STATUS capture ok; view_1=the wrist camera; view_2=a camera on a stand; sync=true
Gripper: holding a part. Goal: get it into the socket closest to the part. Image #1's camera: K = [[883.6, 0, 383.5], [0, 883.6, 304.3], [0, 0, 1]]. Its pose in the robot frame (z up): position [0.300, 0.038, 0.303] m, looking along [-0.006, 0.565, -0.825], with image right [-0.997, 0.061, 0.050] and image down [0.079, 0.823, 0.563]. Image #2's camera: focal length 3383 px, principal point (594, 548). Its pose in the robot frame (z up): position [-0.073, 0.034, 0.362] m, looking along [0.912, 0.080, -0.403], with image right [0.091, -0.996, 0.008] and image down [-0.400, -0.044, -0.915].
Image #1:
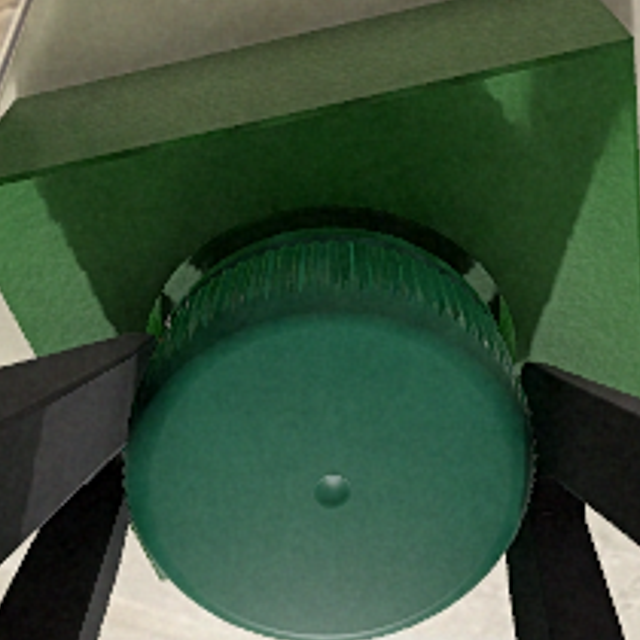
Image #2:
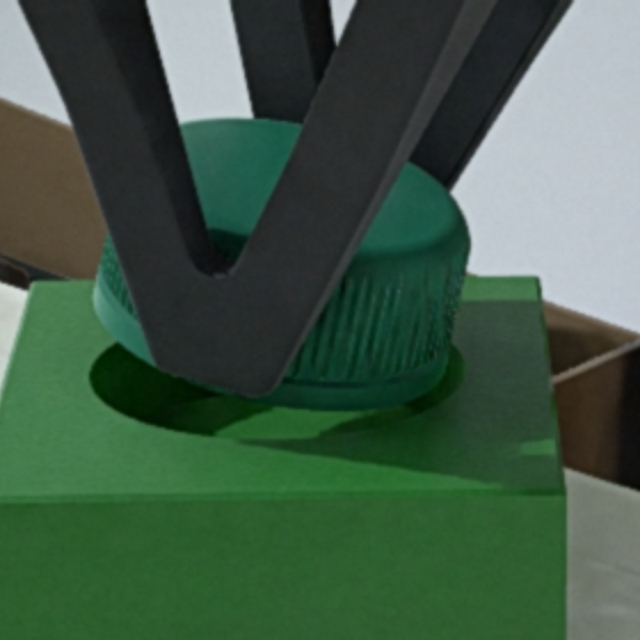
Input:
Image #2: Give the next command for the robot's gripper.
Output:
Tilt the part's rear end 13° left and 5° to the far side, pivoting on its leading end. Then push it straight in.
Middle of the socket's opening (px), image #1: (332, 368)
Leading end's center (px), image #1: (332, 401)
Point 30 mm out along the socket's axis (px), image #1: (333, 564)
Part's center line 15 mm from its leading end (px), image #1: (335, 468)
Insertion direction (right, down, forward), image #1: [-0.05, -0.56, 0.82]
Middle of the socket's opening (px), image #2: (278, 369)
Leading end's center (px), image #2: (271, 327)
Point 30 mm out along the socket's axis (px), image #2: (271, 130)
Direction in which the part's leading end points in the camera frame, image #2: [-0.23, 0.86, 0.45]
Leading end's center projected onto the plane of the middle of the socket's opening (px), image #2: (272, 369)
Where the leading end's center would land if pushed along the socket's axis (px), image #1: (332, 373)
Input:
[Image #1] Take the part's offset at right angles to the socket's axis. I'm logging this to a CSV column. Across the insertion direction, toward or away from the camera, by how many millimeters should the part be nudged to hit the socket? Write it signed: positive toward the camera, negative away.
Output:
1
